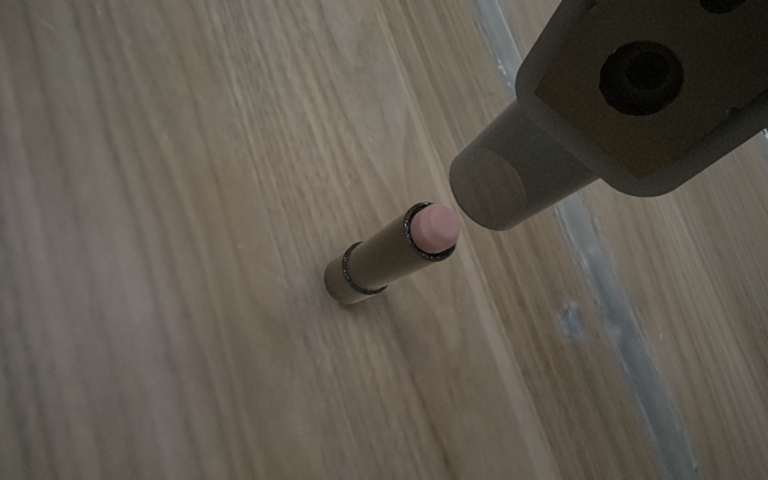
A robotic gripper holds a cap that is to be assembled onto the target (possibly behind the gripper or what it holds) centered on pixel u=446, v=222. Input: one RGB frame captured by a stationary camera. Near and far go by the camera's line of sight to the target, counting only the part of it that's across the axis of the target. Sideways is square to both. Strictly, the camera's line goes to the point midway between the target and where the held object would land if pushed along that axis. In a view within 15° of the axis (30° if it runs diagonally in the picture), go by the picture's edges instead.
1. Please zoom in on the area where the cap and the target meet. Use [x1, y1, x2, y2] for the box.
[400, 100, 620, 320]
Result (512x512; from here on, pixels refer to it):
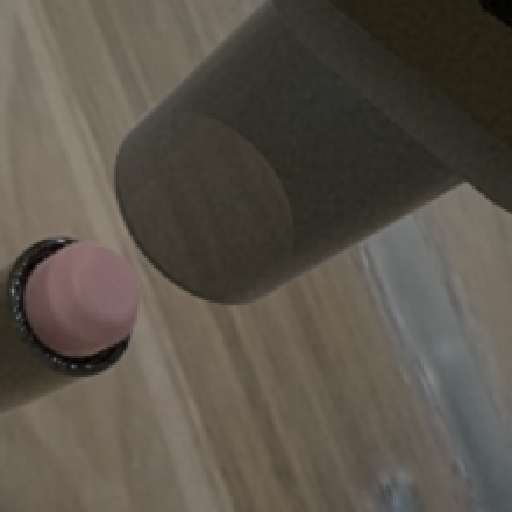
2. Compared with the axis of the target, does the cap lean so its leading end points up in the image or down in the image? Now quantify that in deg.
down, 4°
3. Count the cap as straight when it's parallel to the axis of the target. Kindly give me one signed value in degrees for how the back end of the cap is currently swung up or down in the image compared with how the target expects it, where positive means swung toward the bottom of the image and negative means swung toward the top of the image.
-4°
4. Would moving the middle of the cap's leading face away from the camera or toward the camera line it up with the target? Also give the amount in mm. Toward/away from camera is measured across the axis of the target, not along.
away, 1.8 mm
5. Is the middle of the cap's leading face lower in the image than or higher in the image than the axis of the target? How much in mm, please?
higher, 1.8 mm
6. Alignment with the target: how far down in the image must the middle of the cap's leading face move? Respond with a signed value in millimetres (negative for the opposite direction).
+1.8
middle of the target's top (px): (108, 284)
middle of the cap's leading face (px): (208, 203)
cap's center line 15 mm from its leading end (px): (330, 112)
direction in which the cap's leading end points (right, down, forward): [-0.38, 0.34, 0.86]
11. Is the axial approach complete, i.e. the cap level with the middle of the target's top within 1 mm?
no
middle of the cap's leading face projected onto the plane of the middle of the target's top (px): (87, 276)
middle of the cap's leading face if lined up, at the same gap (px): (231, 213)
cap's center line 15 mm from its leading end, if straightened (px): (339, 124)
